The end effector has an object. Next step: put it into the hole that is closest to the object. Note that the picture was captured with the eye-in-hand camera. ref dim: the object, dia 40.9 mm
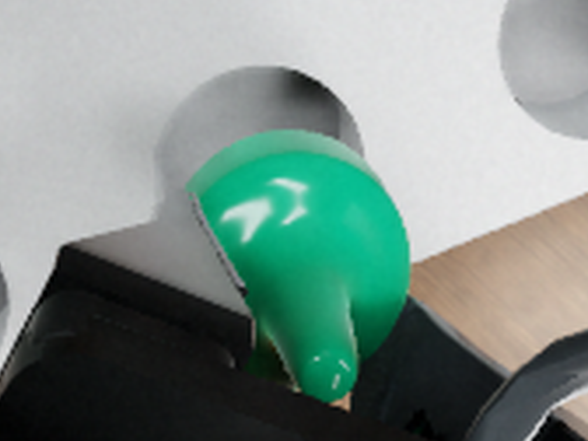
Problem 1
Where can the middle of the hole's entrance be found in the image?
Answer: (260, 170)
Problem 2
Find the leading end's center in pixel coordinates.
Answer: (283, 244)
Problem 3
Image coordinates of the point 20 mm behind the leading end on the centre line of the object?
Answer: (298, 291)
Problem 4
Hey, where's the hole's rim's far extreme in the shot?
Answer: (289, 267)
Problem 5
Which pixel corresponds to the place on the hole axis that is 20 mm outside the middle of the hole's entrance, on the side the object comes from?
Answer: (270, 207)
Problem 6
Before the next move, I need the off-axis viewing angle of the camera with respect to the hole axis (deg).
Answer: 19
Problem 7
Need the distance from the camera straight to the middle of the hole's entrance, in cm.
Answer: 21.4 cm
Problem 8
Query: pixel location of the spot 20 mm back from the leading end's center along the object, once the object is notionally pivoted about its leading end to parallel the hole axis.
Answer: (298, 294)
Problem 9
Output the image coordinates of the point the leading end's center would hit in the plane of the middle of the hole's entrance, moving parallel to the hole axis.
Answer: (269, 198)
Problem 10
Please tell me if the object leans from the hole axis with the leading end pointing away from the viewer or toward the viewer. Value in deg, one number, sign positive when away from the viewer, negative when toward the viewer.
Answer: 1
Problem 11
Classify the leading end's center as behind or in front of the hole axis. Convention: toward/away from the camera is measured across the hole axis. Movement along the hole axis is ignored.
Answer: Behind
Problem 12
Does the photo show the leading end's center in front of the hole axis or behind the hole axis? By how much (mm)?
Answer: 6 mm behind
